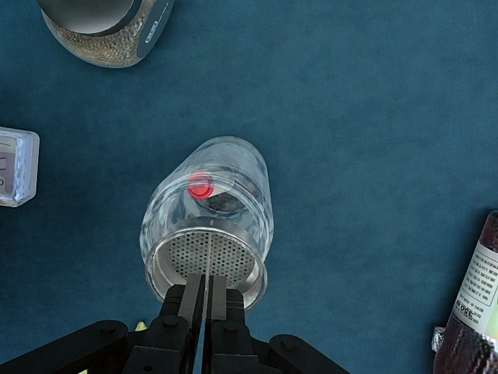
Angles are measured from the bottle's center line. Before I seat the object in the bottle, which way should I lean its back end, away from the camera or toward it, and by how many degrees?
Toward the camera, by 20.3 degrees.
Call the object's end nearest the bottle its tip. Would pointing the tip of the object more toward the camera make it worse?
Yes
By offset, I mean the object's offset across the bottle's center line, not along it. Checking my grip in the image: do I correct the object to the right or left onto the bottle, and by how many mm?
Left, 4.9 mm
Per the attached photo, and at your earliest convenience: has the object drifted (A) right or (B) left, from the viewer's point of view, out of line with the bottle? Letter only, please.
A
